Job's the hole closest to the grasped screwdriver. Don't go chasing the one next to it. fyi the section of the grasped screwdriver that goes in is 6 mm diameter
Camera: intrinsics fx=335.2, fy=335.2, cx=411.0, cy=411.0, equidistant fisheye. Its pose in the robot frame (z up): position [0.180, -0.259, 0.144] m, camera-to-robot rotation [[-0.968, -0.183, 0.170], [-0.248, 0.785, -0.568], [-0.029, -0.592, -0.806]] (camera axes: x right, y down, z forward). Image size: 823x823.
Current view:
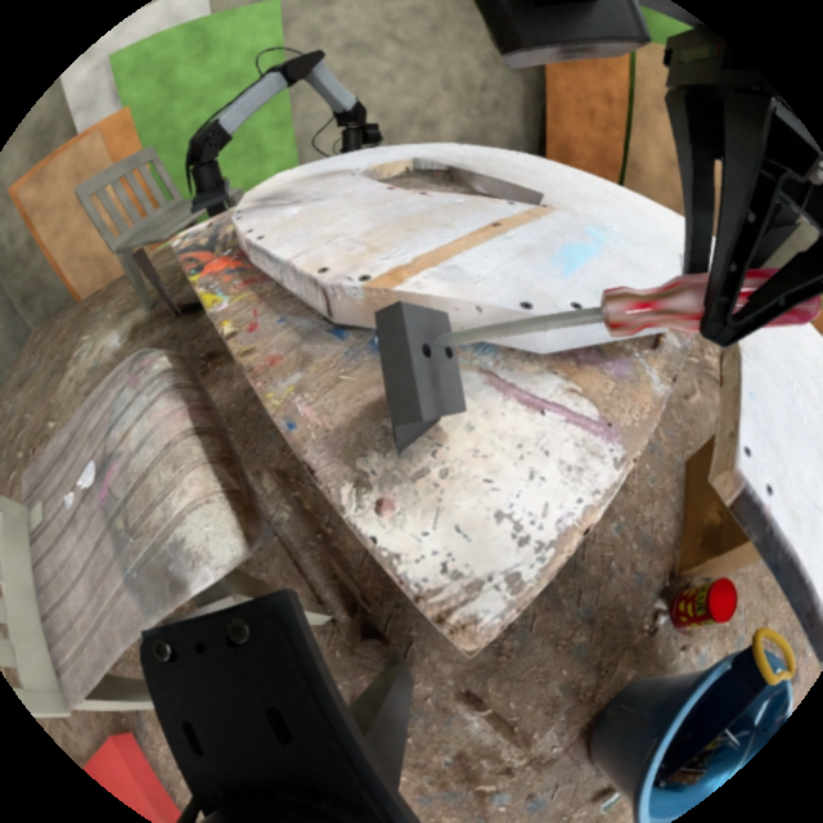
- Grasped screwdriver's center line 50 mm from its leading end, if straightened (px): (542, 311)
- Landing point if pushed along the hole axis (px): (428, 344)
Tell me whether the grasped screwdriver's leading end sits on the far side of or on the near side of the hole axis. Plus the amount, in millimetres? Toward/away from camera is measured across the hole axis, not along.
Far side, 2.7 mm
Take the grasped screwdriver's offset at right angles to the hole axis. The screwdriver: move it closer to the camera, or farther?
Closer
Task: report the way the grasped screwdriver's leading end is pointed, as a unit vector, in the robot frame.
[0.89, -0.03, -0.45]
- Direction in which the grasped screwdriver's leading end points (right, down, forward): [-0.84, 0.08, 0.53]
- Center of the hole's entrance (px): (426, 350)
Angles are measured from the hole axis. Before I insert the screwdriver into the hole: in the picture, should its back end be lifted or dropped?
Lifted
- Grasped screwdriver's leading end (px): (433, 343)
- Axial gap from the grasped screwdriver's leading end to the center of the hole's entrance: 2.6 mm
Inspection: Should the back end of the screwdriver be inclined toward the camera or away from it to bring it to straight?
The back end should be inclined 5° toward the camera.
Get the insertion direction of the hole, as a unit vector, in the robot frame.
[0.83, -0.05, -0.56]
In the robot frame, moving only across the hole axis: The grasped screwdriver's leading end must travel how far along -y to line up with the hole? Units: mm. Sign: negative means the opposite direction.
-3.5
